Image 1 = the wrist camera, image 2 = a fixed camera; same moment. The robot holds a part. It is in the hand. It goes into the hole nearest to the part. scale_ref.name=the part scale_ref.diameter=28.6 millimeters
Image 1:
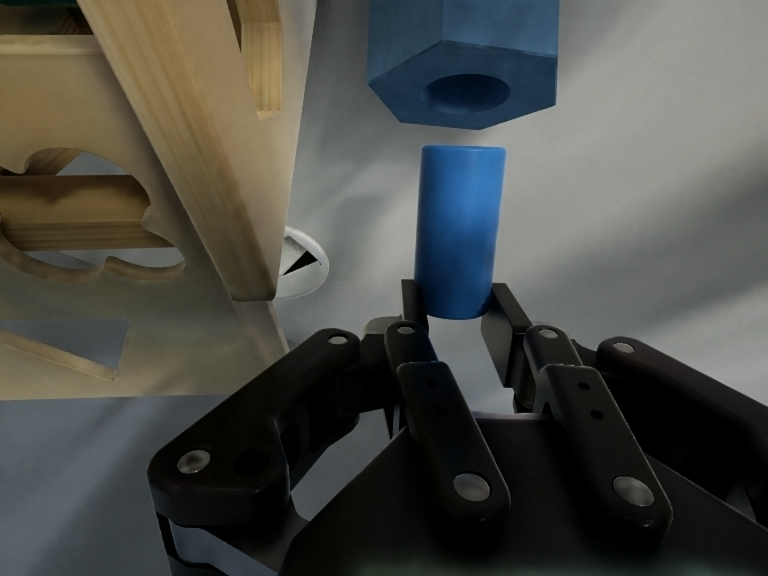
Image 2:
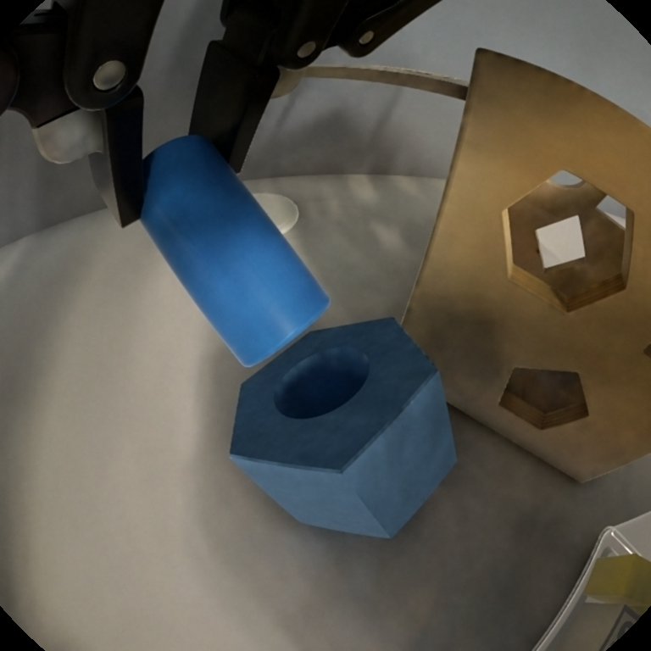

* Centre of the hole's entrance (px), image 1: (464, 95)
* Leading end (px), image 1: (463, 145)
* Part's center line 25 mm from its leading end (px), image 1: (457, 220)
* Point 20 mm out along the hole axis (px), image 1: (462, 155)
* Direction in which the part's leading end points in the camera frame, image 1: [0.03, -0.95, -0.31]
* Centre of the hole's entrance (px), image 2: (320, 379)
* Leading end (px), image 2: (288, 334)
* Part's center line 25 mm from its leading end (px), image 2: (230, 257)
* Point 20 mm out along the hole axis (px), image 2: (287, 320)
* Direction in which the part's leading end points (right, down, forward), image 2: [0.59, 0.79, 0.16]
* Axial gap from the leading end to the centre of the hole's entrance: 16 mm
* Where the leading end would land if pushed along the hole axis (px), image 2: (313, 379)
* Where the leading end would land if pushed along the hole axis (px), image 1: (465, 98)
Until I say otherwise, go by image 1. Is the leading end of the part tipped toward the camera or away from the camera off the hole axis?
Toward
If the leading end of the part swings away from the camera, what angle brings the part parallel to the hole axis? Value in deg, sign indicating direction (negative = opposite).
+18.5
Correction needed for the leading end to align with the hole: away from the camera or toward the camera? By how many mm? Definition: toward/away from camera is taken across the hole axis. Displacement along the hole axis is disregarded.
Toward, 2 mm
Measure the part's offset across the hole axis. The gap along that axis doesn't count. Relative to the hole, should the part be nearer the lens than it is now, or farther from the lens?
Nearer
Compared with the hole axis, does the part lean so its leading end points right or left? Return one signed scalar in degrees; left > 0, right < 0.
-3.0
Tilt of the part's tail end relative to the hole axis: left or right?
Left
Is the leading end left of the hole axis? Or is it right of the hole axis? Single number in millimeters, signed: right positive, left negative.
0
